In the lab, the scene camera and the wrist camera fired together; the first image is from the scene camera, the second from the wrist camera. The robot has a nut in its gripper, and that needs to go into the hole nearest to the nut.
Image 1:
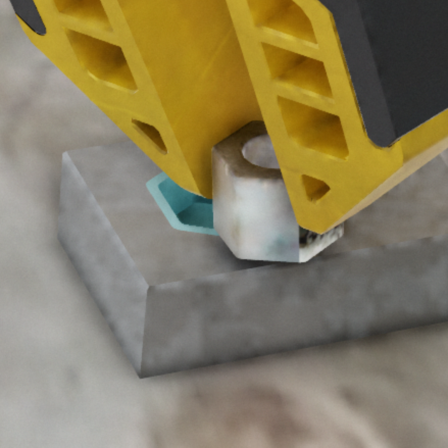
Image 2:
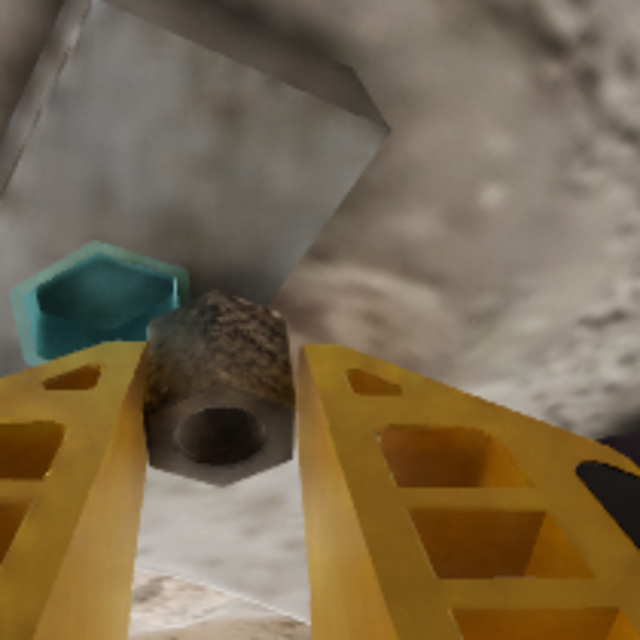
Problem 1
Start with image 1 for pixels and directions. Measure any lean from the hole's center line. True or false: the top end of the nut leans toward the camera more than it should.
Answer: False
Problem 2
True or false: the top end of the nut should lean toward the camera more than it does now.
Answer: True
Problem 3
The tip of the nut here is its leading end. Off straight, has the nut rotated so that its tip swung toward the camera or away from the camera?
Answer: Toward the camera
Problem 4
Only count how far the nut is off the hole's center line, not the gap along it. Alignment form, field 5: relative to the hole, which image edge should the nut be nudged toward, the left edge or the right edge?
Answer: Left edge
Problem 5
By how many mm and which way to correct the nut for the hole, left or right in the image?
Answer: 8.6 mm left
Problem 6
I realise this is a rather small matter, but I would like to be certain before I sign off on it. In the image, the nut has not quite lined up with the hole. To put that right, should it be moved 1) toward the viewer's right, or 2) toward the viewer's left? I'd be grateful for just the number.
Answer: 2
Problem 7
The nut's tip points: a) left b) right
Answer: b
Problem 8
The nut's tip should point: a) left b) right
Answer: a
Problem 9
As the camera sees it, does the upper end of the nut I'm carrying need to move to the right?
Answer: Yes
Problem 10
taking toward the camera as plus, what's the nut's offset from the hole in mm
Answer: +11.8 mm
